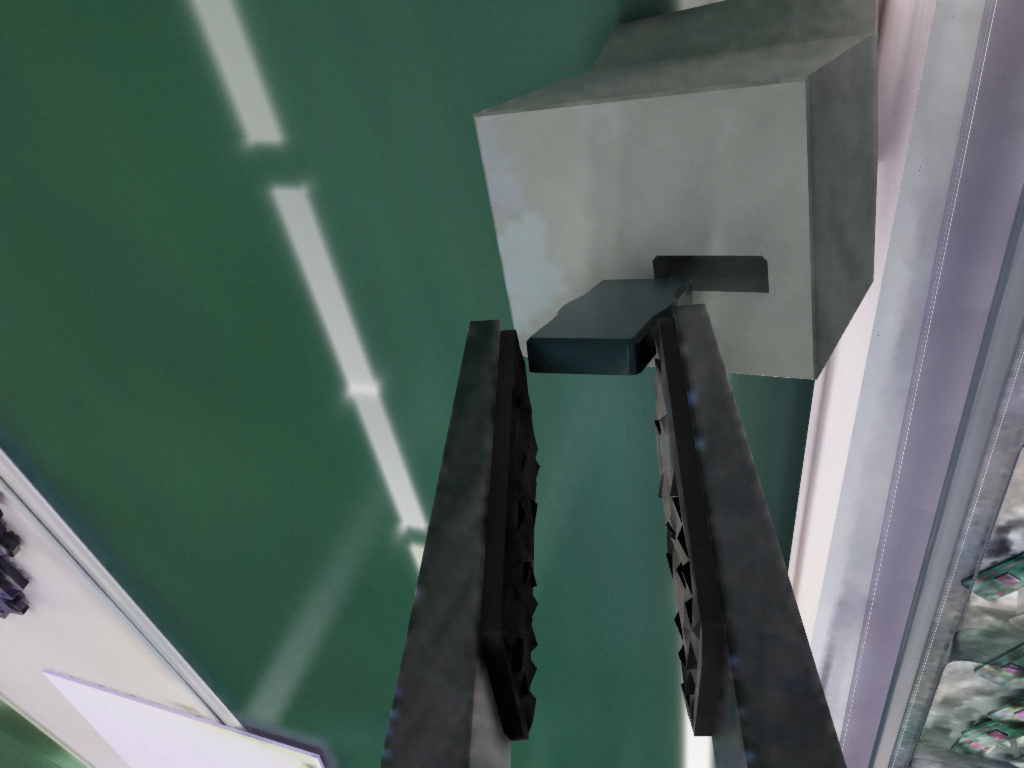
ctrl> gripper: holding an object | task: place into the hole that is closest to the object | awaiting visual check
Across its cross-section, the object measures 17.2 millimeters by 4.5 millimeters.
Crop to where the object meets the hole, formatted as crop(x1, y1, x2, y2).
crop(460, 160, 820, 520)
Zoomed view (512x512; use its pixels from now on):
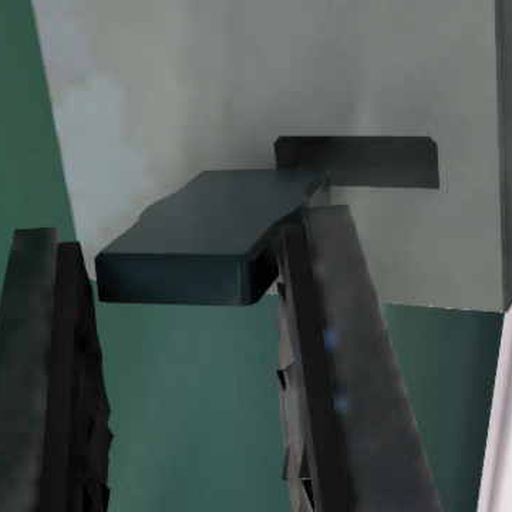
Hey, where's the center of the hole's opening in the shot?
x=353, y=161
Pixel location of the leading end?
x=265, y=187
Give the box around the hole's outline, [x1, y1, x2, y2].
[272, 135, 439, 188]
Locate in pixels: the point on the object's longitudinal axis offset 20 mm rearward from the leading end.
x=212, y=238
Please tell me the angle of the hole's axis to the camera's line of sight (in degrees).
28°
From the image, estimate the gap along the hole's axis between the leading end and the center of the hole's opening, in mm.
3.8 mm
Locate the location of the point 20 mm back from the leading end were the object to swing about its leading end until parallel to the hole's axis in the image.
x=185, y=259
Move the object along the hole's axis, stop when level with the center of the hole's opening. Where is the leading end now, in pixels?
x=278, y=175
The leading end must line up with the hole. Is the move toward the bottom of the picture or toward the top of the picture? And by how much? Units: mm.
Up, 3.7 mm
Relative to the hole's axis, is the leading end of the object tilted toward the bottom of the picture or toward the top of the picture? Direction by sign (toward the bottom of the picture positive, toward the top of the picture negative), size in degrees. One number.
8
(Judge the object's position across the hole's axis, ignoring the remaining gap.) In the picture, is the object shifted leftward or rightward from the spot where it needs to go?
It's shifted leftward.
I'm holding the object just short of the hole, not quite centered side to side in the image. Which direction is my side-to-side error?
Leftward.
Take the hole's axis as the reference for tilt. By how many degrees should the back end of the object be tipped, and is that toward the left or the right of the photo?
8°, toward the left.
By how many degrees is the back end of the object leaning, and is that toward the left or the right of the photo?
8°, toward the right.
